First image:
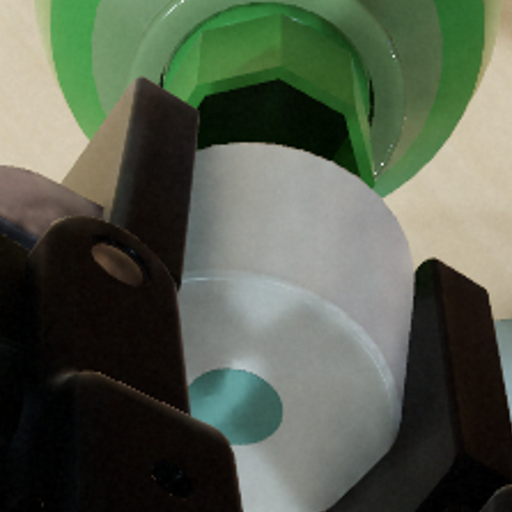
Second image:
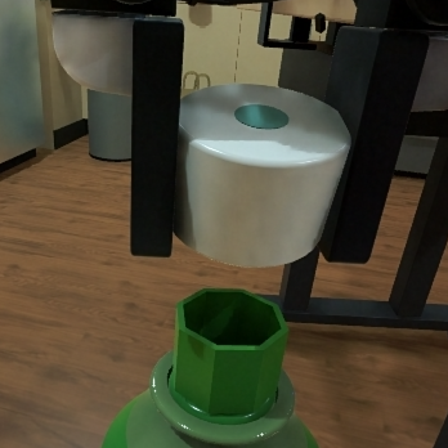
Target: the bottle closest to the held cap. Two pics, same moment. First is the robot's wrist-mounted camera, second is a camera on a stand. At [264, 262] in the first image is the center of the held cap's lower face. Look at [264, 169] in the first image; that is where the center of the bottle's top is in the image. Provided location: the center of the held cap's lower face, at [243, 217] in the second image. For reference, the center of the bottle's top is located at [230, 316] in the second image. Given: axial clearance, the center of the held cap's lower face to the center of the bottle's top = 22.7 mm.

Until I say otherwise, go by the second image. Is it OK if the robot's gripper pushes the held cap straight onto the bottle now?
Not yet. Tilt the held cap's back end 2 deg left and 13 deg to the far side, pivoting on its leading end. Then push it straight on.
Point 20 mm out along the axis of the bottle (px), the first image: [262, 252]
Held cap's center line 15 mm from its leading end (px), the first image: [242, 364]
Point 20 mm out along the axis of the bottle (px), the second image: [241, 231]
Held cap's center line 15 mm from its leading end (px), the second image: [255, 147]
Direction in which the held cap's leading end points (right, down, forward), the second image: [-0.06, 0.75, 0.66]
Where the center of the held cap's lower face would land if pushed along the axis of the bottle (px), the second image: [230, 315]
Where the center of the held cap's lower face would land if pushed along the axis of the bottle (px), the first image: [265, 166]
